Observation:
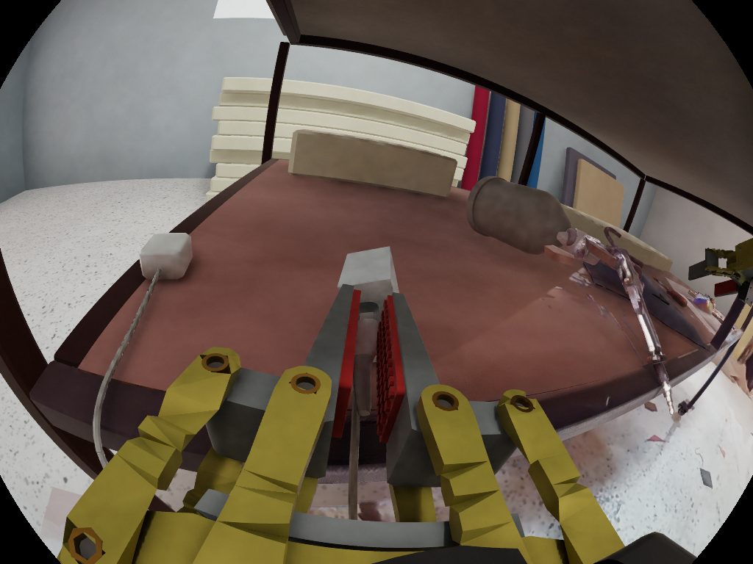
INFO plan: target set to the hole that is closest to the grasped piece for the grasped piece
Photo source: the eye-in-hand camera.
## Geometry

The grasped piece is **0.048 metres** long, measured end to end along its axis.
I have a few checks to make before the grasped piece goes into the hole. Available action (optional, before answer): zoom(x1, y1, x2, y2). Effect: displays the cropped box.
zoom(310, 240, 460, 390)
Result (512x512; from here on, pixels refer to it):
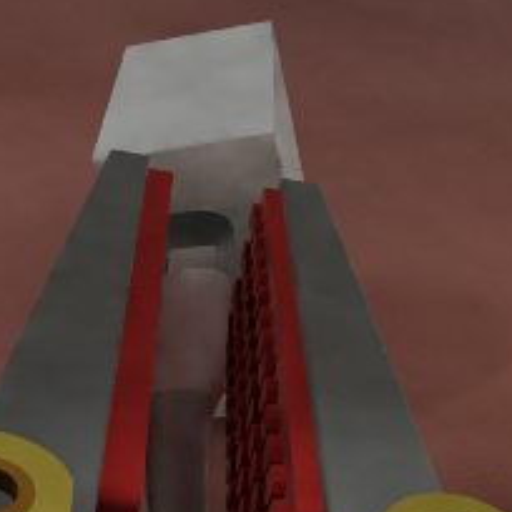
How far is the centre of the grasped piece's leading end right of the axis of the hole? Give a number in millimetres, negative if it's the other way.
+0.8
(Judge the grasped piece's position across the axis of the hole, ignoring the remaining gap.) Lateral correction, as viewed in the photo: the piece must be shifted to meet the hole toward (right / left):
Left
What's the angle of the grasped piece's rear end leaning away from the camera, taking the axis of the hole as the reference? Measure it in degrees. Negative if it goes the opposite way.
+5
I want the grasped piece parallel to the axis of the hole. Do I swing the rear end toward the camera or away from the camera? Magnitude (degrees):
Toward, 5°
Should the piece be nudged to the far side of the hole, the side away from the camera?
Yes
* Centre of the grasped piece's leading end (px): [193, 250]
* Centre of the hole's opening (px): [189, 237]
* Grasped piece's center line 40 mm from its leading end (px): [178, 499]
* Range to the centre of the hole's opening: 14.4 cm
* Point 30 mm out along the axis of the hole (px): [173, 377]
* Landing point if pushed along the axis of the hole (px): [198, 205]
